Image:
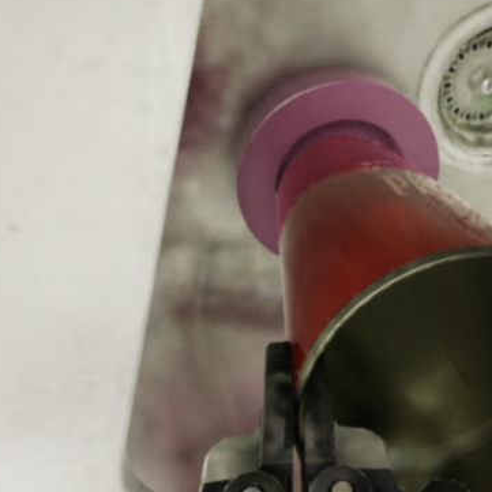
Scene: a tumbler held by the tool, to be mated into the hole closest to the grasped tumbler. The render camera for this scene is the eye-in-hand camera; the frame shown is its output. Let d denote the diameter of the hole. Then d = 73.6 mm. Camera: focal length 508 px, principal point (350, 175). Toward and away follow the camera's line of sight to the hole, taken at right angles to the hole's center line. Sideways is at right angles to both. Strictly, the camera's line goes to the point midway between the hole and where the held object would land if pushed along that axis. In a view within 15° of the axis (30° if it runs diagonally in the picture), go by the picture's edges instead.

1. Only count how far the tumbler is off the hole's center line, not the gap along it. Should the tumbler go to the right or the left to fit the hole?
It should go to the right.

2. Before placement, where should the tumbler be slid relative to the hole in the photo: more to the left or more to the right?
It should be slid more to the right.

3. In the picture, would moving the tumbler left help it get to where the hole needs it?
No

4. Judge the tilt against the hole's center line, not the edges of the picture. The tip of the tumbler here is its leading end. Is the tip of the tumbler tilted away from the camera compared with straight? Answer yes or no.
yes

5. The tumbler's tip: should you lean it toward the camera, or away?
toward
